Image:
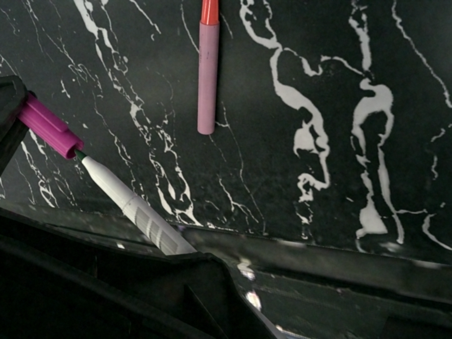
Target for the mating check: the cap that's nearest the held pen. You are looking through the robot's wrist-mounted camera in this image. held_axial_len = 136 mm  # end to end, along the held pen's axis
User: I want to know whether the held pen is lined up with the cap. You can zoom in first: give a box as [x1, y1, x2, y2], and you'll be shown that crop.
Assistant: [50, 110, 150, 210]
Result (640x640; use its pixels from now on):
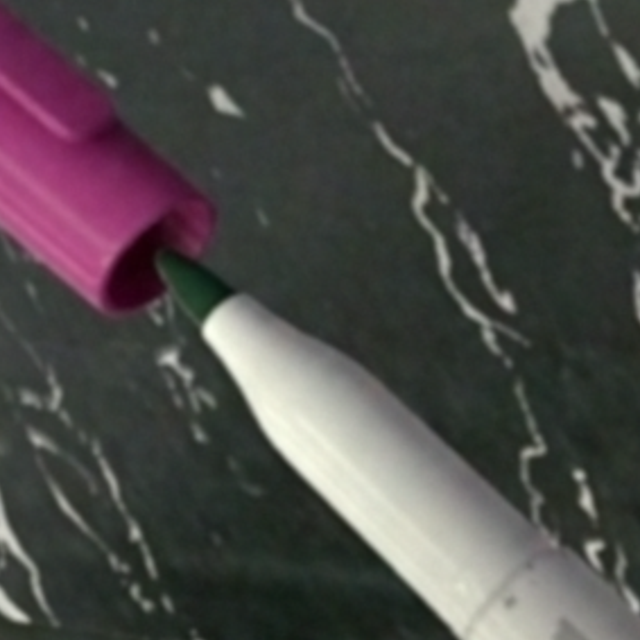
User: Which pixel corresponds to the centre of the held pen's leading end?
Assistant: (160, 251)
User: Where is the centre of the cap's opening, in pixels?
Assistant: (159, 257)
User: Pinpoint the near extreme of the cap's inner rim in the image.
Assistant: (136, 237)
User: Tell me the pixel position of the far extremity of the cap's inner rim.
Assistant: (181, 275)
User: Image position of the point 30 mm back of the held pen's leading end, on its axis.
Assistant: (454, 538)
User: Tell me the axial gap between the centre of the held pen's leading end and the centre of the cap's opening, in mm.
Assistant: 0.2 mm
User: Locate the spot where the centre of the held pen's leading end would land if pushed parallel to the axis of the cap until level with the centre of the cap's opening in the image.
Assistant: (157, 249)
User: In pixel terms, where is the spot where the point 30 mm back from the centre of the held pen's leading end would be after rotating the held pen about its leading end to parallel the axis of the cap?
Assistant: (472, 519)
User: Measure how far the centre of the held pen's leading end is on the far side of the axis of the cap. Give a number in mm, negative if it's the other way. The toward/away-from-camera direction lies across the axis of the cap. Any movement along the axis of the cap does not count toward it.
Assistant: -1.0
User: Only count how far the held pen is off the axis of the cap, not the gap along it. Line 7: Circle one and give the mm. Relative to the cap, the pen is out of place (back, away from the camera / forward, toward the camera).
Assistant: Forward, toward the camera, 1.0 mm
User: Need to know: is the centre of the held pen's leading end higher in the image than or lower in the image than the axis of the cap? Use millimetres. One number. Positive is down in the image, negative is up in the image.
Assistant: -0.3
